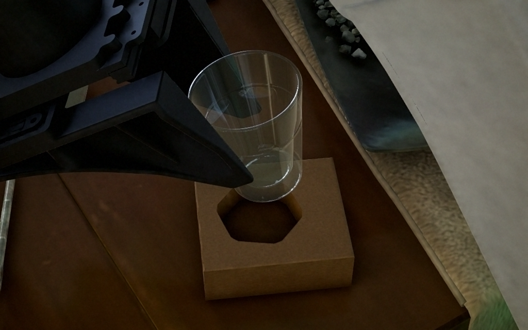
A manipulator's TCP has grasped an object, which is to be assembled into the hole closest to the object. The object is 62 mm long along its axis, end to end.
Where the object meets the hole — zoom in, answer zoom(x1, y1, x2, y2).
zoom(130, 30, 430, 330)
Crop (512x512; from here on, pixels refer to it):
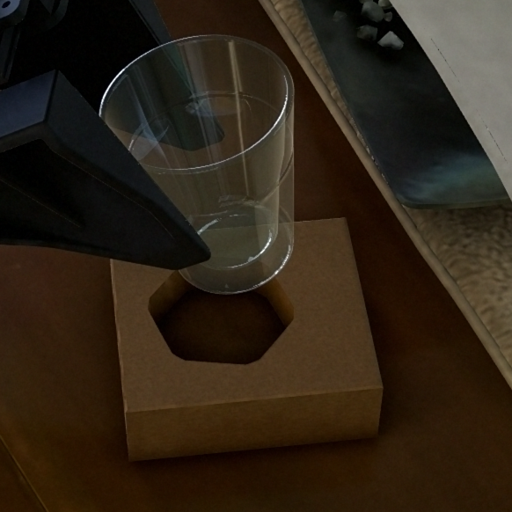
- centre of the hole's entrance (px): (221, 308)
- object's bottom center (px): (235, 250)
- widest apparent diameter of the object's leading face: 120 px
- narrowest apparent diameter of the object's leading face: 88 px
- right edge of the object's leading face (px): (294, 243)
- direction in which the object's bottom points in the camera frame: [0.18, 0.66, 0.73]
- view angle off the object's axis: 42°
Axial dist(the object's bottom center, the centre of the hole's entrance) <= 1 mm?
no
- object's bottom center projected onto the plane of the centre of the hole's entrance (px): (234, 318)
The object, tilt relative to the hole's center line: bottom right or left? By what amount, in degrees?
10° right
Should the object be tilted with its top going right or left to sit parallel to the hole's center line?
right
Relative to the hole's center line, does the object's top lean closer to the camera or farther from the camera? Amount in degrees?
1° farther
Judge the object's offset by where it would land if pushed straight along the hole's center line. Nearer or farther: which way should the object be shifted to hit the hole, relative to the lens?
Farther
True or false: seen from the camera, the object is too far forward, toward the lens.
True
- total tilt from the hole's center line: 10°
